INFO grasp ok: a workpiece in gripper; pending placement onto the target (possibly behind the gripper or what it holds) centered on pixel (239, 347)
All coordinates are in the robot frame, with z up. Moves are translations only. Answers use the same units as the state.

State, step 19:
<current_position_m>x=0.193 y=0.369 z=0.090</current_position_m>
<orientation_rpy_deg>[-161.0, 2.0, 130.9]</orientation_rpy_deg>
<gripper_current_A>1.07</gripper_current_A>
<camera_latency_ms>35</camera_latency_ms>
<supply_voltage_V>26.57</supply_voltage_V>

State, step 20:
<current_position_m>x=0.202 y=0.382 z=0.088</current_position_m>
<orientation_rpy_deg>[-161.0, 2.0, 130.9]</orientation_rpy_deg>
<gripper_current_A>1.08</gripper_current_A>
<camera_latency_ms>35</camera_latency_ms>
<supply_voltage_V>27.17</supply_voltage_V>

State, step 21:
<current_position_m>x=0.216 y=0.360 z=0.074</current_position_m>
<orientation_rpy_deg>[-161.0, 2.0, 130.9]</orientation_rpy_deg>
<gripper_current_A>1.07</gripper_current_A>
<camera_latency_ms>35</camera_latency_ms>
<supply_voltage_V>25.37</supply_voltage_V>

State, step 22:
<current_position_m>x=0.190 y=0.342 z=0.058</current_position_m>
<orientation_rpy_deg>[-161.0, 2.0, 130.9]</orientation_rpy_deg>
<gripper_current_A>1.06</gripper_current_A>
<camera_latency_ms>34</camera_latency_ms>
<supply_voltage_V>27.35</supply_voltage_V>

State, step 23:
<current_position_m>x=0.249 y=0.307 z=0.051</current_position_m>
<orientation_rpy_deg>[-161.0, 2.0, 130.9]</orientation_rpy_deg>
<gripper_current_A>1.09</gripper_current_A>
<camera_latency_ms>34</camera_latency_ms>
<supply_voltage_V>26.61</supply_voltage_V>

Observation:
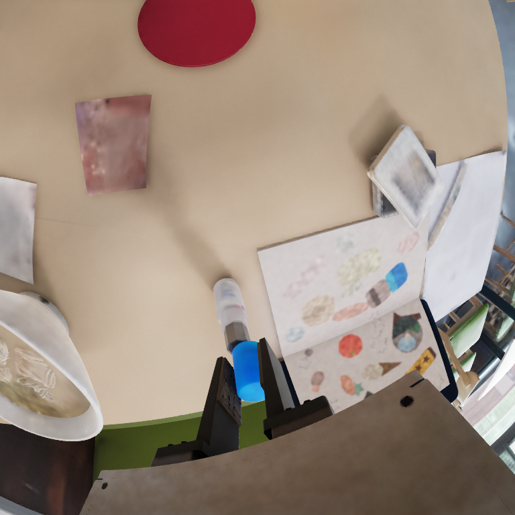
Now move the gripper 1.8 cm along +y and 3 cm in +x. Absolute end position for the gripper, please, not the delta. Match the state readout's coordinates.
x=0.279 y=0.325 z=0.051
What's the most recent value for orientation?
[-161.0, 2.0, 130.9]
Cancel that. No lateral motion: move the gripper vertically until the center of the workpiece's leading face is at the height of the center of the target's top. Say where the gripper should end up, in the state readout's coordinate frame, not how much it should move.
x=0.249 y=0.307 z=0.046
